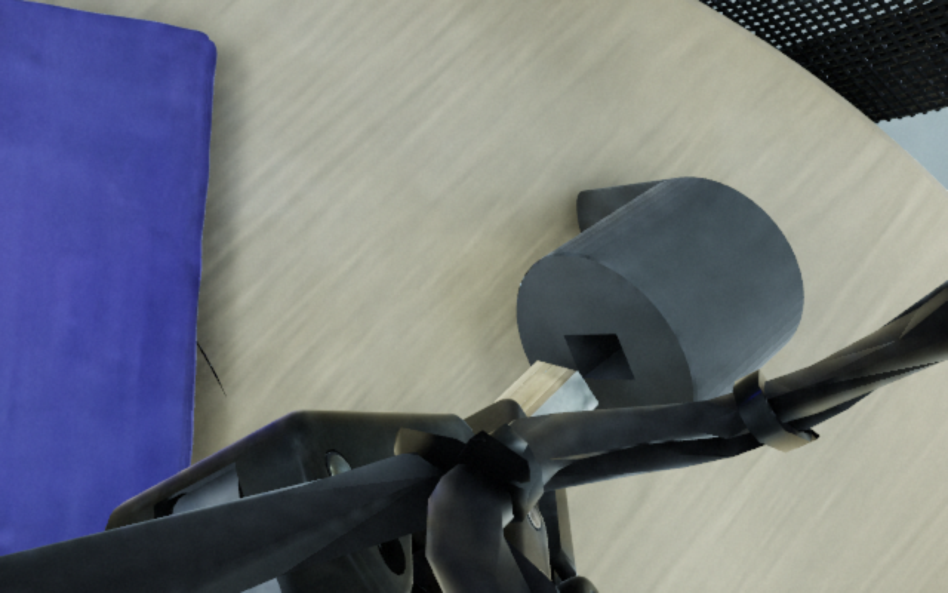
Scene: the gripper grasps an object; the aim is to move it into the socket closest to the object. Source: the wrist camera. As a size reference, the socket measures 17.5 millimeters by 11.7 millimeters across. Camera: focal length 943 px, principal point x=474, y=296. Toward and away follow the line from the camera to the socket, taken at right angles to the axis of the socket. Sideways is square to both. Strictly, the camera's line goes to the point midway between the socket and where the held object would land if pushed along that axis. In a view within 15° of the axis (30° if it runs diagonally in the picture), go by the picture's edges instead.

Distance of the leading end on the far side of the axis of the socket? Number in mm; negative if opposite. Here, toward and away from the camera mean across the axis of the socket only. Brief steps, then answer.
Leading end at x=568, y=380, socket at x=598, y=357
Gap along the axis ≈ 8.3 mm
Pushed straight in, it lands at x=591, y=362
Its miss has a component of 9.0 px away from the camera
Scale that way ≈ 2.66 px/mm
Offset = 9.0 / 2.66 = 3.4 mm
Final answer: +3.4

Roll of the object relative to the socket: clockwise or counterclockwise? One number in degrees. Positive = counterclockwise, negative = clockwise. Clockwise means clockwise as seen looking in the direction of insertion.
-3

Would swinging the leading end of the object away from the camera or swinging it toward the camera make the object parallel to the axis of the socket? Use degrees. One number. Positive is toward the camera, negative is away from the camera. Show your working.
Leading end at x=568, y=380
10 mm back along its center line: x=538, y=409
If it were straight, that would be at x=539, y=403
The difference has a component of 5.7 px away from the camera
At about 2.48 px/mm, that's 5.7 / 2.48 = 2.3 mm
Its rear end leans asin(2.3 / 10) = 13° that way, so its leading end points toward the camera
Final answer: -13

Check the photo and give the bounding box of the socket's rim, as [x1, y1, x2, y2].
[563, 333, 635, 380]

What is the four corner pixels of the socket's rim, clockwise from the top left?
x=563, y=334, x=617, y=333, x=635, y=380, x=580, y=378

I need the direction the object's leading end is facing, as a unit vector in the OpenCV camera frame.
[0.70, -0.62, 0.36]

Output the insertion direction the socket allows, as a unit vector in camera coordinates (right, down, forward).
[0.70, -0.45, 0.56]

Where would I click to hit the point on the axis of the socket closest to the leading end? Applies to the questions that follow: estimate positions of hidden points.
x=575, y=374
